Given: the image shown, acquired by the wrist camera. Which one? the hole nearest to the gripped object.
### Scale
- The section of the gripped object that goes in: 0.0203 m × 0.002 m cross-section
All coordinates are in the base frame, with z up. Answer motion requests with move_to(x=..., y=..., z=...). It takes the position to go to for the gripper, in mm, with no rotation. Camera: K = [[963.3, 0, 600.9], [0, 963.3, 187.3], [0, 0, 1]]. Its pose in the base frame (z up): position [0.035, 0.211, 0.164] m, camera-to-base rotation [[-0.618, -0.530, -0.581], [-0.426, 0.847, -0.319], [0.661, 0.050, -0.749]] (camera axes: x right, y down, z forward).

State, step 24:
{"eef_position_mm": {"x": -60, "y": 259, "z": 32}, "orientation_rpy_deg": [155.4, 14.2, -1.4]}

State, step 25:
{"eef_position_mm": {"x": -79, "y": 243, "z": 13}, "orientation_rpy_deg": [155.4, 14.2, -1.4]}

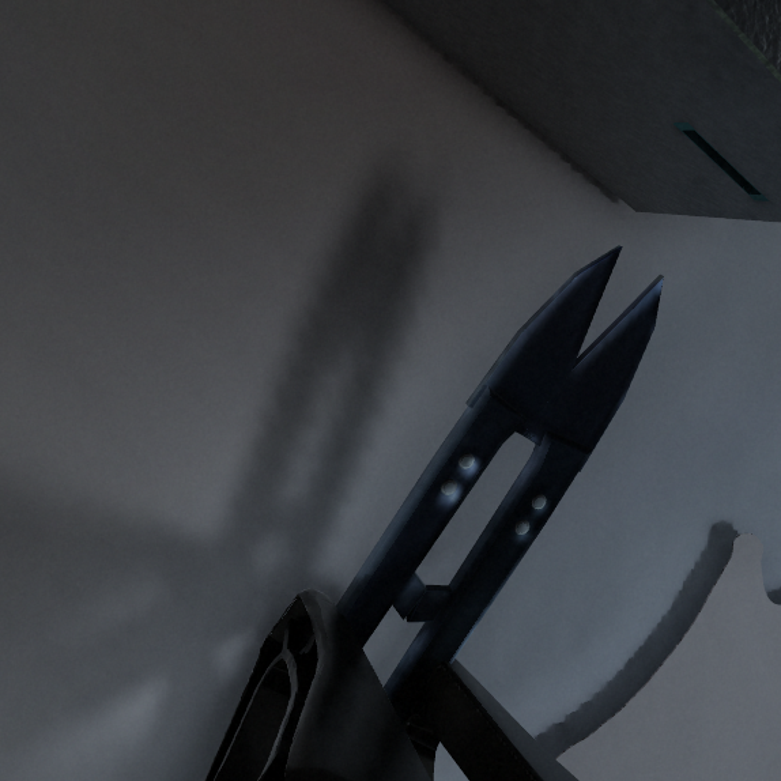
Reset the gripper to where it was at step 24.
move_to(x=-60, y=259, z=32)
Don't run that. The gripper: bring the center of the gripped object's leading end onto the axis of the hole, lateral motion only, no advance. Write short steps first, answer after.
Now at {"x": -79, "y": 243, "z": 13}
Move by {"x": -3, "y": 0, "z": 5}
x: -79 - 3 = -82
y: 243 + 0 = 243
z: 13 + 5 = 18
So: move_to(x=-82, y=243, z=18)
